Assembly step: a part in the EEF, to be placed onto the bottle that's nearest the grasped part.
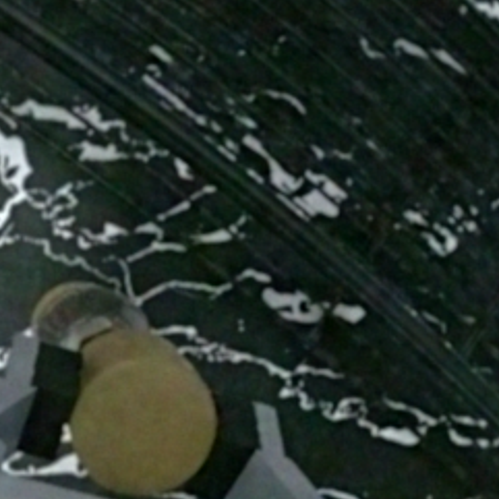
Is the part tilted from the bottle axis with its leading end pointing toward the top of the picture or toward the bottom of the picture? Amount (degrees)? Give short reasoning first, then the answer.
Leading end at x=128, y=392
20 mm back along its center line: x=140, y=419
If it were straight, that would be at x=140, y=407
The difference has a component of 12.1 px toward the bottom of the picture
At about 4.89 px/mm, that's 12.1 / 4.89 = 2.5 mm
Its rear end leans asin(2.5 / 20) = 7° that way, so its leading end points toward the top of the picture
=> Up, 7°
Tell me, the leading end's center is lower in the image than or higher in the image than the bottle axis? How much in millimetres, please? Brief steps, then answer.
Leading end at x=128, y=392, bottle at x=109, y=367
Gap along the axis ≈ 26.4 mm
Pushed straight on, it lands at x=115, y=376
Its miss has a component of 8.6 px toward the bottom of the picture
Scale that way ≈ 3.81 px/mm
Offset = 8.6 / 3.81 = 2.3 mm
=> Lower, 2.3 mm
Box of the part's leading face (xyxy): [63, 328, 191, 452]
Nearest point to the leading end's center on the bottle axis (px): x=120, y=382
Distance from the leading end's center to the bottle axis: 2.8 mm
